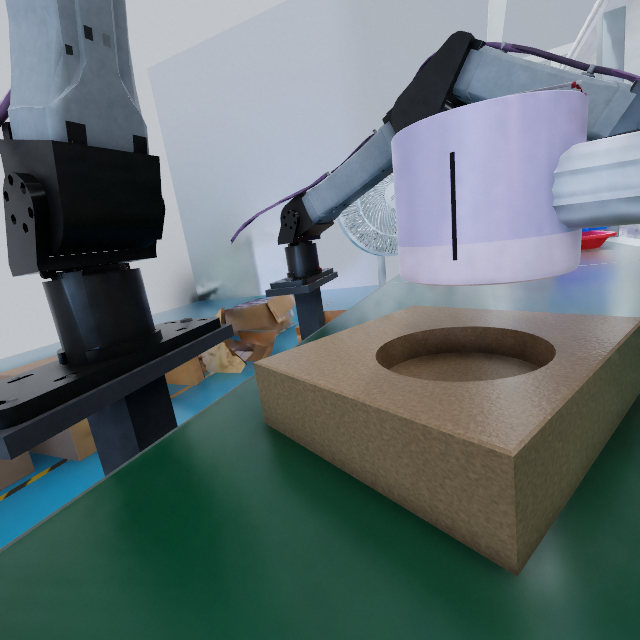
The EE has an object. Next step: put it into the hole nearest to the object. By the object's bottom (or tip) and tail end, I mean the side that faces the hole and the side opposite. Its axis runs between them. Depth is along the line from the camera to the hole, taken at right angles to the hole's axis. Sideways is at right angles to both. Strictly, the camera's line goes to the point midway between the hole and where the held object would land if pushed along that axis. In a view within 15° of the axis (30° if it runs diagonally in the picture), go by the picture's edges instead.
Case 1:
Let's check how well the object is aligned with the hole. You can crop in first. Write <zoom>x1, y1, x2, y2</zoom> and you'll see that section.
<zoom>260, 70, 640, 450</zoom>
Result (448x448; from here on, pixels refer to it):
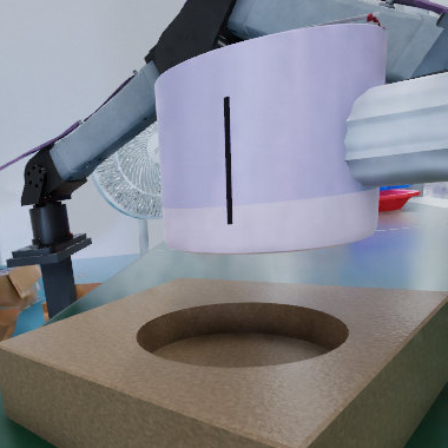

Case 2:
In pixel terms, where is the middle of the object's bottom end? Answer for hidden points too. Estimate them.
(260, 238)

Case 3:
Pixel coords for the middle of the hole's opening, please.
(233, 328)

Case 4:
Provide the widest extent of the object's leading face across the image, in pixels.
208

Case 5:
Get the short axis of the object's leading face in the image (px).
28

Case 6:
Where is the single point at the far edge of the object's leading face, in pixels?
(257, 227)

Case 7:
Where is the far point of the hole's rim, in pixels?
(234, 302)

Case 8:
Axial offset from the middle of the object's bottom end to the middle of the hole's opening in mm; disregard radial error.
30.8 mm

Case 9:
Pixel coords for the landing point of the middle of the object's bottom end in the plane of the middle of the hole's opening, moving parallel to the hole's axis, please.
(265, 324)

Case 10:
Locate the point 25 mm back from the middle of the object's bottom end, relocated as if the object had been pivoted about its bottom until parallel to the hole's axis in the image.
(256, 162)

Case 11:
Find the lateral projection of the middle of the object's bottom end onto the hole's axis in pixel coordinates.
(227, 243)

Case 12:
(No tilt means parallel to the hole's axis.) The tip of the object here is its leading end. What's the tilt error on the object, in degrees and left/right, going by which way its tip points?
2.1° left

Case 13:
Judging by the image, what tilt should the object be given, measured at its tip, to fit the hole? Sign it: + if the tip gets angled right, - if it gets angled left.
2.1°

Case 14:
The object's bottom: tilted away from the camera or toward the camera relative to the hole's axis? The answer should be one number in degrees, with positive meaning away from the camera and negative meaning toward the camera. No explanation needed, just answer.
0.8

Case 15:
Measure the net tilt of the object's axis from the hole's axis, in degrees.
2.3
